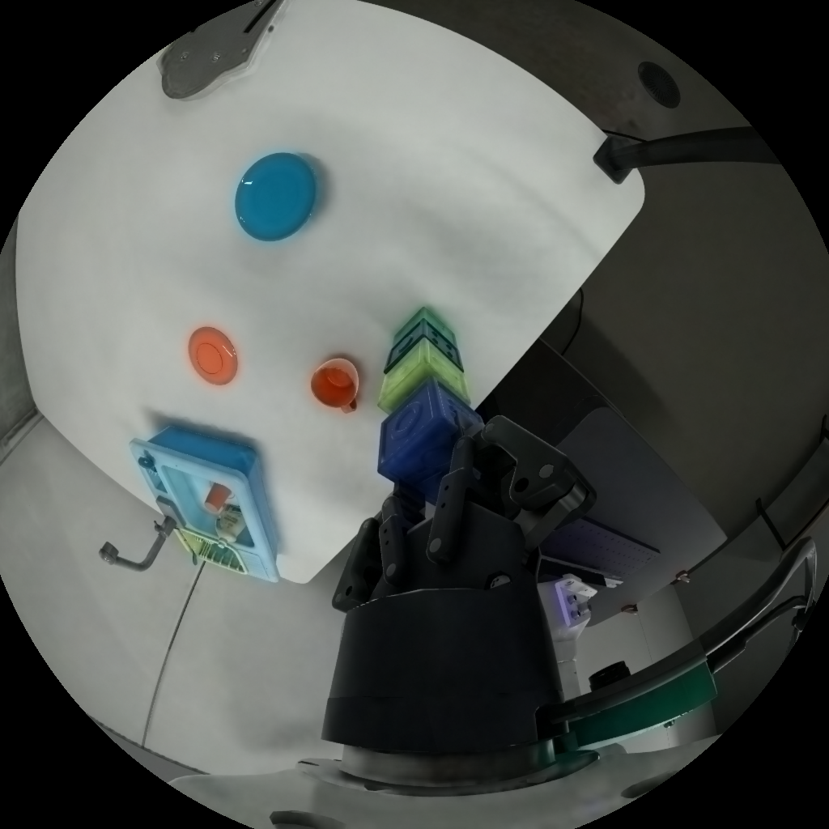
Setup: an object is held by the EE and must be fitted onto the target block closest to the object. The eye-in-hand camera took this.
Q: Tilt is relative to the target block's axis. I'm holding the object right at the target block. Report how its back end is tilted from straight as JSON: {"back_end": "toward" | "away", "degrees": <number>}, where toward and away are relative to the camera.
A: {"back_end": "toward", "degrees": 2}

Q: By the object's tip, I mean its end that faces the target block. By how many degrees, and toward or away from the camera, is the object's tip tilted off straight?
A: 2 degrees, away from the camera.

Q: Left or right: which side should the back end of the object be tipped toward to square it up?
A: Left

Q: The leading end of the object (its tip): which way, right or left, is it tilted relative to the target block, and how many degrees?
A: Left, 5°

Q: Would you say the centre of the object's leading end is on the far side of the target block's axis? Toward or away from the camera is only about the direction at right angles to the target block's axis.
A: Yes

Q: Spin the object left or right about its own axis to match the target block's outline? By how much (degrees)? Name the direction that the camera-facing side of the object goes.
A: 0°

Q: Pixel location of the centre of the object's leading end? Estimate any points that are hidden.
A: [431, 419]

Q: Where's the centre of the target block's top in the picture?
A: [424, 405]

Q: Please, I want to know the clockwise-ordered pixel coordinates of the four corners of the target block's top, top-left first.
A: [376, 406], [423, 361], [472, 405], [424, 443]

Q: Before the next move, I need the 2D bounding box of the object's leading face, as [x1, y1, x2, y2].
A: [380, 372, 481, 458]

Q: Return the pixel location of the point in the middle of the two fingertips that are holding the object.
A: [436, 442]

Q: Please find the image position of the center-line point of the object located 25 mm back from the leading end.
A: [435, 440]

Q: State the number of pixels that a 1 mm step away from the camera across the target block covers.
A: 1.1

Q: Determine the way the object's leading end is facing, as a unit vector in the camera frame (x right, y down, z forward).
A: [-0.04, -0.53, 0.84]

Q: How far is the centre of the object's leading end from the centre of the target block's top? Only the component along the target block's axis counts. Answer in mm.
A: 16.9 mm

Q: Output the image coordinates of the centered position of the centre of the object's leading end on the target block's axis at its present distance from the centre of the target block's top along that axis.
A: [424, 418]

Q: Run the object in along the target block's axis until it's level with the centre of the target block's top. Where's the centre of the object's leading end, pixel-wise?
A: [431, 407]
